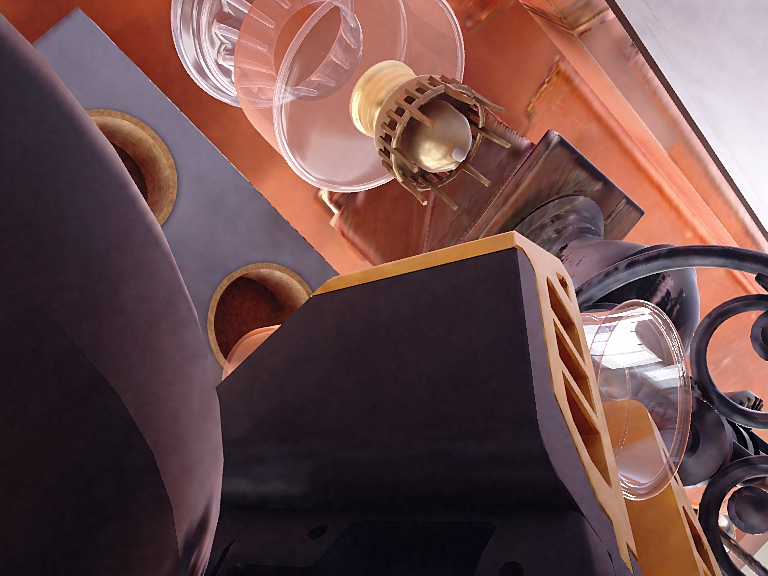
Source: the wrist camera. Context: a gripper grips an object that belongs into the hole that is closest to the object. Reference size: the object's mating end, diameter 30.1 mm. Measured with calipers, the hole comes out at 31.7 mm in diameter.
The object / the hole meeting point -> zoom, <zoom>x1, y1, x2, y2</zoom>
<zoom>30, 226, 380, 576</zoom>
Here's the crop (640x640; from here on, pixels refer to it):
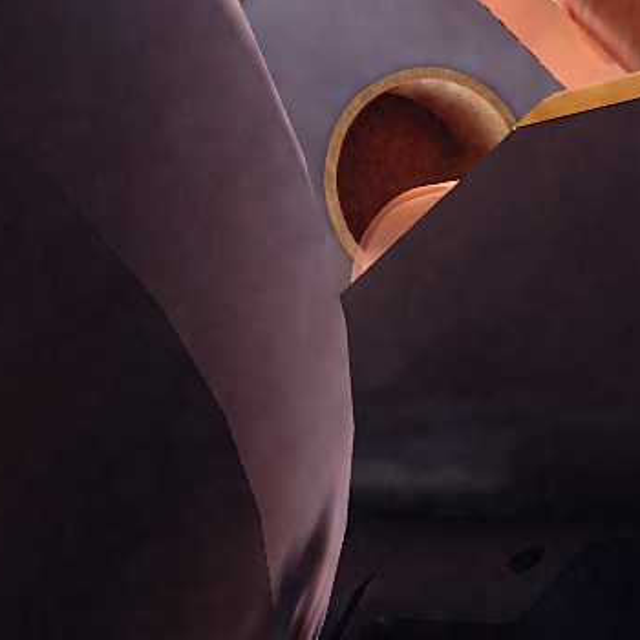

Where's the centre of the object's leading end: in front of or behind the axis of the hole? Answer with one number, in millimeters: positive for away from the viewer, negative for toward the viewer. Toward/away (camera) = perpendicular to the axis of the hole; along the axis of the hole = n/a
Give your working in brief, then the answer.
Leading end at [436, 282], hole at [432, 179]
Gap along the axis ≈ 17.4 mm
Pushed straight in, it lands at [387, 280]
Its miss has a component of 47.9 px toward the viewer
Scale that way ≈ 6.0 px/mm
Offset = 47.9 / 6.0 = 8.0 mm
Final answer: -8.0

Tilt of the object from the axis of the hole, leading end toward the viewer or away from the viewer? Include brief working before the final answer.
If it were straight, the object would be seen about 25° from end-on
It's seen about 34° from end-on
Its rear end leans 34 - 25 = 9° away from the viewer, so its leading end points toward the viewer
Final answer: Toward

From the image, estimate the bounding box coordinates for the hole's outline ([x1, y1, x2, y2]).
[336, 79, 522, 282]

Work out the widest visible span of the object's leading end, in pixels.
197 px

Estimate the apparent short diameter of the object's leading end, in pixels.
162 px

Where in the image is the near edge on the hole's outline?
[335, 181]

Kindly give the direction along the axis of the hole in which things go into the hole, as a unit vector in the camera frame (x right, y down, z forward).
[-0.55, 0.08, 0.83]

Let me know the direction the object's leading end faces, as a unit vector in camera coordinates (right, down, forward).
[-0.68, 0.06, 0.73]
